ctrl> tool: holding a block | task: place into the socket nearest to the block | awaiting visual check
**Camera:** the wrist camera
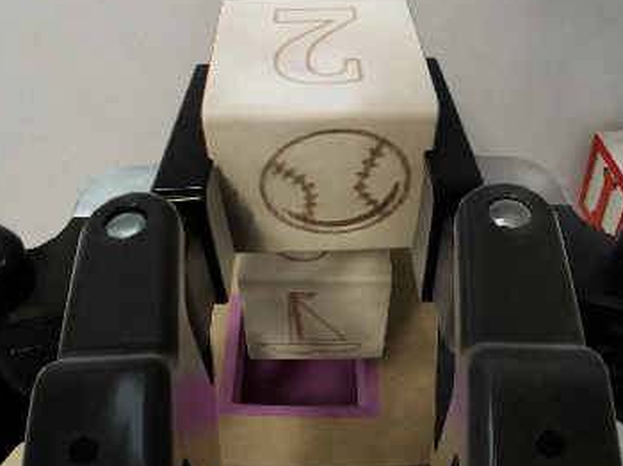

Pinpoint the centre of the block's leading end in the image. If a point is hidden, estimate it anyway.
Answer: (319, 186)

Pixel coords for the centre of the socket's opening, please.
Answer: (300, 352)

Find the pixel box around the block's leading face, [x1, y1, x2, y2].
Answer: [227, 127, 417, 257]

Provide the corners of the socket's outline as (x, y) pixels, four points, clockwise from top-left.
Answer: (242, 302), (360, 304), (366, 406), (231, 403)

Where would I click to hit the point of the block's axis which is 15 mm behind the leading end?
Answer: (318, 121)

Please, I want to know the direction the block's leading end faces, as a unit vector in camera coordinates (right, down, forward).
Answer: [0.03, 0.76, 0.65]

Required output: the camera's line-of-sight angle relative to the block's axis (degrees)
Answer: 43

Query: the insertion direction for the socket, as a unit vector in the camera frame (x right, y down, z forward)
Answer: [-0.01, 0.83, 0.55]

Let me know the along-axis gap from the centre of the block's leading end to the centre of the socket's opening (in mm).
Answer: 56.7

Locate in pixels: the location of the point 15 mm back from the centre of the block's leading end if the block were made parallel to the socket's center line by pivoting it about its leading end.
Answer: (321, 115)

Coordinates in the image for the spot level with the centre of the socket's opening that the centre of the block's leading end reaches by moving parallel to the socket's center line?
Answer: (312, 363)

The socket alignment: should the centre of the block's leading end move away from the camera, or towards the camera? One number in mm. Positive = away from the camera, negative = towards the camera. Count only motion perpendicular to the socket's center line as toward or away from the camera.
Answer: 3.4

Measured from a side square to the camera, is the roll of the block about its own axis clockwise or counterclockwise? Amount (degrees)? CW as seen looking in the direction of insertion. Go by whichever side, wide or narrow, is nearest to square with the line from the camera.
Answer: 1° counterclockwise

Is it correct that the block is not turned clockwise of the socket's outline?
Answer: Yes

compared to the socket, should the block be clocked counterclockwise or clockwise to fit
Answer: clockwise

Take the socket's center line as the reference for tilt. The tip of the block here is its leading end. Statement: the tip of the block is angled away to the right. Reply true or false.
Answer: true

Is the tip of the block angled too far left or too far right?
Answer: Too far right

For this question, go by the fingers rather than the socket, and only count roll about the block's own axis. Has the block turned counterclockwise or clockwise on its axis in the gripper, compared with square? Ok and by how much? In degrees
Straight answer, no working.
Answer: 1° counterclockwise

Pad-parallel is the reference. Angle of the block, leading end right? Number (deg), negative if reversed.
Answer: -1

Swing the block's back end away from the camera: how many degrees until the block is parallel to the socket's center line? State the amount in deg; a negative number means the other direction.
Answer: 7

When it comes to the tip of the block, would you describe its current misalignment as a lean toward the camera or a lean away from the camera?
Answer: Away
